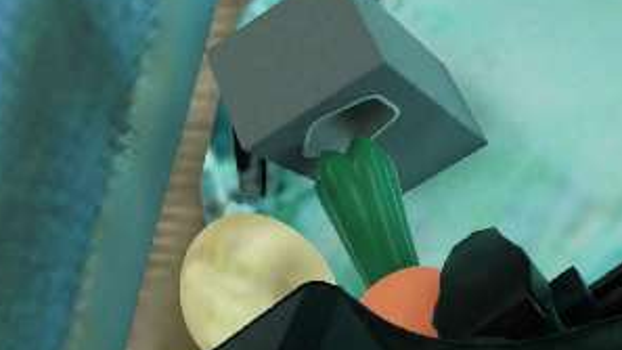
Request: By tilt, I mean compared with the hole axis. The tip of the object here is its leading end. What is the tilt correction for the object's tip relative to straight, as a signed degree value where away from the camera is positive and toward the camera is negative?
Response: -10°
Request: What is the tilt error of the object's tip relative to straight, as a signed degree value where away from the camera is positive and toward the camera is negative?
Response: +10°
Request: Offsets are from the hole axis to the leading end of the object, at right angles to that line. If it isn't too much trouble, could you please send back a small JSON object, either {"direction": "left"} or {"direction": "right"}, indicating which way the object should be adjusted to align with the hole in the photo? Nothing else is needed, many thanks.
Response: {"direction": "right"}
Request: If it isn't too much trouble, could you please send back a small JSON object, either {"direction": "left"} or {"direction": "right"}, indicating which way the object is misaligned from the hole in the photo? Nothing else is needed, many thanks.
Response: {"direction": "left"}
